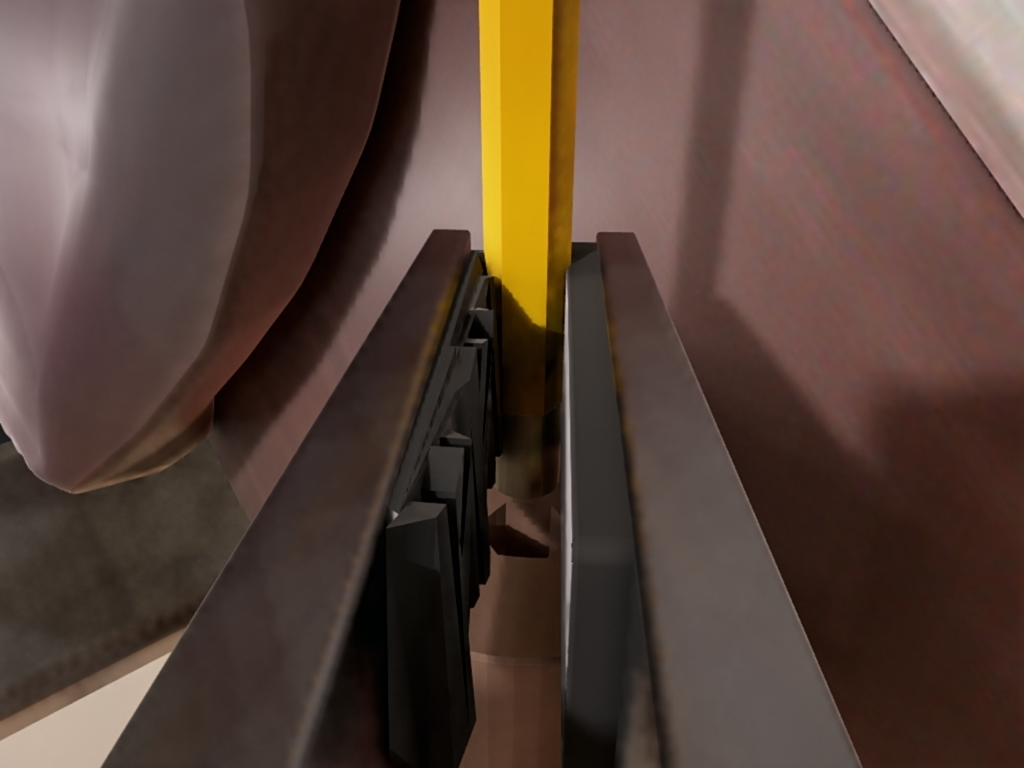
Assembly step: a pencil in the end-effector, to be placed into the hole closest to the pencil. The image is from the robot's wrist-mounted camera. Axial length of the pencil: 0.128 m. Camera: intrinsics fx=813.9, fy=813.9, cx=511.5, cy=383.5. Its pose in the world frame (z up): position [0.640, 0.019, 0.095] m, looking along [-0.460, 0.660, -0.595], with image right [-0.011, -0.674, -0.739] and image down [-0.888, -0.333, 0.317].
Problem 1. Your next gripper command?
It's lined up and straight, so slide it straight in.
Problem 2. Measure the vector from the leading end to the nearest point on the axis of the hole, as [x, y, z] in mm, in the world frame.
[0.0, -0.1, -0.1]
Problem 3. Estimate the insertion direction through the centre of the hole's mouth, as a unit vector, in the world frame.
[-1.00, 0.03, 0.00]
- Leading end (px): (525,478)
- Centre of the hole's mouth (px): (525,529)
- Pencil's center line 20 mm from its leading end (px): (526,305)
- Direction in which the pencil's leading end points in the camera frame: [0.00, 0.87, 0.49]
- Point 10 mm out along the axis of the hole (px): (527,453)
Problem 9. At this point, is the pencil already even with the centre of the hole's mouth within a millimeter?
No
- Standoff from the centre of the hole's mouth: 6.8 mm
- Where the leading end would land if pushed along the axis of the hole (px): (524,529)
